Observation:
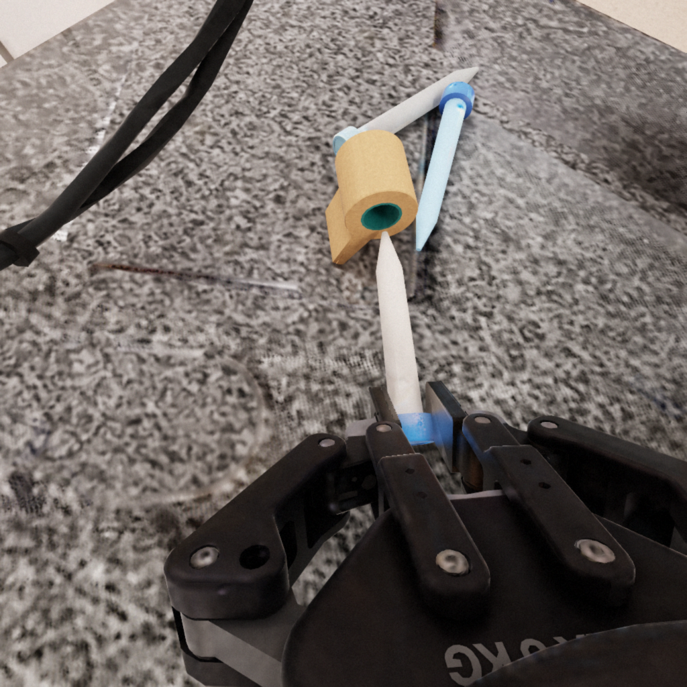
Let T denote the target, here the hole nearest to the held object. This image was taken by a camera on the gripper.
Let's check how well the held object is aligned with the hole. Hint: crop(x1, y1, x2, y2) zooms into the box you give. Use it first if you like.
crop(330, 160, 480, 310)
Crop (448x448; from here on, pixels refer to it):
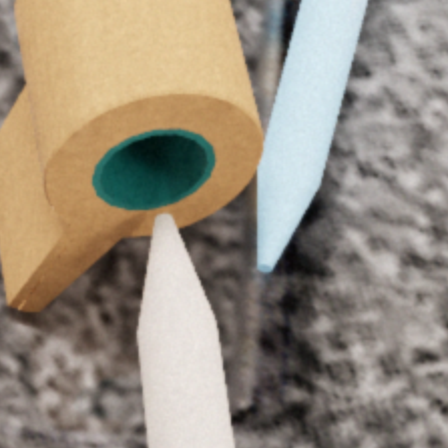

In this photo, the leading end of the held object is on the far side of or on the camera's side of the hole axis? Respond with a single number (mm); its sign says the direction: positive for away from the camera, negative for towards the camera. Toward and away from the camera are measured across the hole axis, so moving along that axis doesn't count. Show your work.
Leading end at [163, 218], hole at [153, 171]
Gap along the axis ≈ 3.7 mm
Pushed straight in, it lands at [159, 201]
Its miss has a component of 30.1 px away from the camera
Scale that way ≈ 3.56 px/mm
Offset = 30.1 / 3.56 = 8.5 mm
=> +8.5

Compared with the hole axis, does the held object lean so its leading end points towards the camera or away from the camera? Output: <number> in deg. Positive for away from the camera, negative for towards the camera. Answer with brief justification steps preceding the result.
Leading end at [163, 218]
30 mm back along its center line: [182, 372]
If it were straight, that would be at [195, 371]
The difference has a component of 1.8 px towards the camera
At about 2.78 px/mm, that's 1.8 / 2.78 = 0.6 mm
Its tail end leans asin(0.6 / 30) = 1° that way, so its leading end points away from the camera
=> +1
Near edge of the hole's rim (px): [146, 137]
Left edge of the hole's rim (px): [100, 185]
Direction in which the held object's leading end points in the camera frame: [-0.06, -0.94, 0.34]
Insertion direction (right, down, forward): [-0.14, -0.93, 0.34]
